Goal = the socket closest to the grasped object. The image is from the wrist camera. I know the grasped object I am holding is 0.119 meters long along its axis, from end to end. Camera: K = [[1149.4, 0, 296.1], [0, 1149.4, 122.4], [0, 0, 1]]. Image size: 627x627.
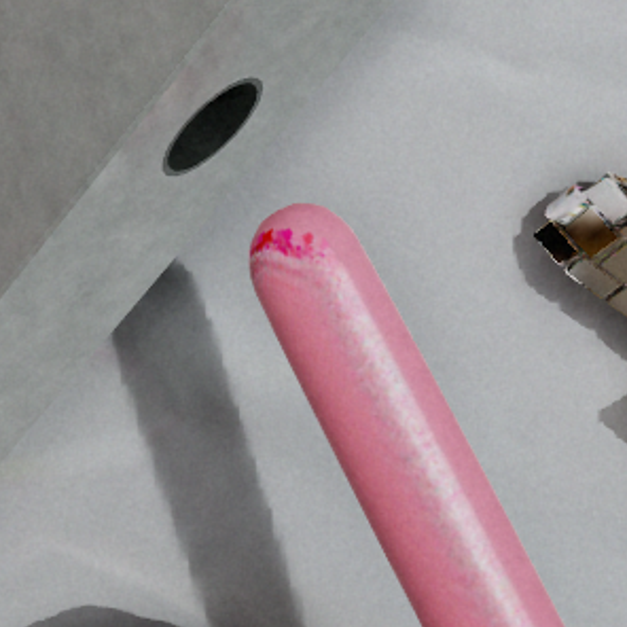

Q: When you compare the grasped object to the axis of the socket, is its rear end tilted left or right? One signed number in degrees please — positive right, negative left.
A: -14

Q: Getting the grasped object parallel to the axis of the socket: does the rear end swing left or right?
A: right

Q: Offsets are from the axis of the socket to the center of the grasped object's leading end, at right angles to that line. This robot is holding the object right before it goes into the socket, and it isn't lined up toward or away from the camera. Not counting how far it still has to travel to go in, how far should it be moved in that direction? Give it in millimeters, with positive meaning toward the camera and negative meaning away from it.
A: -1.7 mm

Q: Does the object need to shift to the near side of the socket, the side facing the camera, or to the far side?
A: far
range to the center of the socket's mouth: 13.4 cm

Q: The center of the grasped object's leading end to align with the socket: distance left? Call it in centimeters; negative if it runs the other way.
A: -0.09

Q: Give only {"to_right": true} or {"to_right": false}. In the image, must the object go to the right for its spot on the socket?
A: {"to_right": true}

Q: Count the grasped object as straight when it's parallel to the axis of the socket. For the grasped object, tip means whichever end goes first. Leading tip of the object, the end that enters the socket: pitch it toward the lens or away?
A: Away
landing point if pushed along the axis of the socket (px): (203, 129)
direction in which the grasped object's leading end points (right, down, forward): [-0.47, -0.85, 0.24]
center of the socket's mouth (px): (213, 127)
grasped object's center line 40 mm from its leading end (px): (458, 550)
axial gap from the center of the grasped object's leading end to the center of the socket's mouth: 1.31 cm
